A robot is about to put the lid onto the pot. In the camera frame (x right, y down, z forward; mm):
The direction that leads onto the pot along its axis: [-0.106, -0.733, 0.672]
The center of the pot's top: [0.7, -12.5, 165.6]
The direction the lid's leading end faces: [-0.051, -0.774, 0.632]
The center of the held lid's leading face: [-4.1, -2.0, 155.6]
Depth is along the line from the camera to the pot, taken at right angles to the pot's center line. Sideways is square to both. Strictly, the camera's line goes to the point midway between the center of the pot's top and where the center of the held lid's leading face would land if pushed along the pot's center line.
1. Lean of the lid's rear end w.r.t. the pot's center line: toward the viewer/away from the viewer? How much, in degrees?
3.0 degrees away
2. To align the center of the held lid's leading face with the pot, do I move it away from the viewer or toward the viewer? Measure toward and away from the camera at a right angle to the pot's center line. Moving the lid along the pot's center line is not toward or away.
Away
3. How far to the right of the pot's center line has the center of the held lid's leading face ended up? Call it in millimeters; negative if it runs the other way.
-6.3
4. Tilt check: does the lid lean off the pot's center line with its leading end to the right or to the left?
Right
